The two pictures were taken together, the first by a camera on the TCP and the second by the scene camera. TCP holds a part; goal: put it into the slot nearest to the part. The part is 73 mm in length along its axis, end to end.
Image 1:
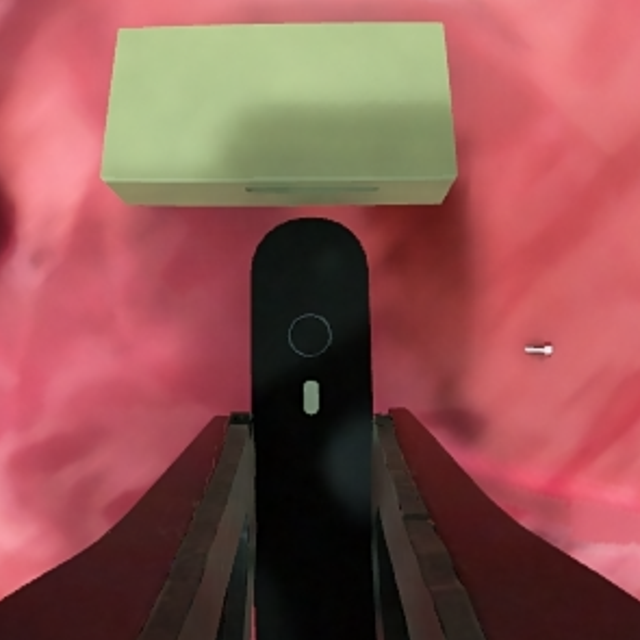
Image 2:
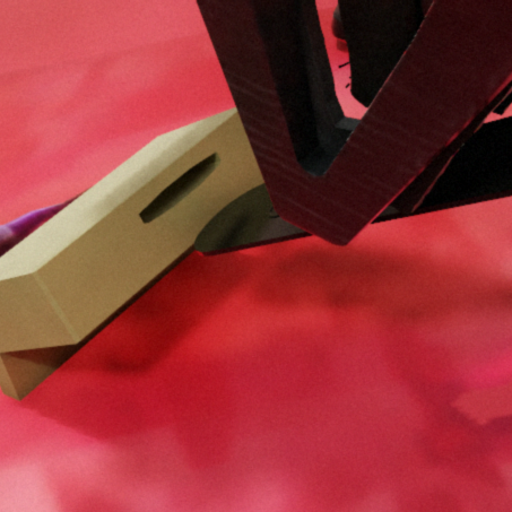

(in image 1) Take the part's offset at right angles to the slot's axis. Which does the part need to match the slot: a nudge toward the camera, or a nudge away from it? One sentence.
It needs a nudge toward the camera.
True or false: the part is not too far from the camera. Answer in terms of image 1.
False
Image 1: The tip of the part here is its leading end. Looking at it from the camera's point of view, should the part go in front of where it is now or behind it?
front
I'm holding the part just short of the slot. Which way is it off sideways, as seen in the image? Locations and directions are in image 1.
Left.
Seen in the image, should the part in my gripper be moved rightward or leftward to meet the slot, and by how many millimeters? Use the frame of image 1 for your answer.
Rightward, 1 mm
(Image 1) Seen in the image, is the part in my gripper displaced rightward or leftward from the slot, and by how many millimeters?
Leftward, 1 mm
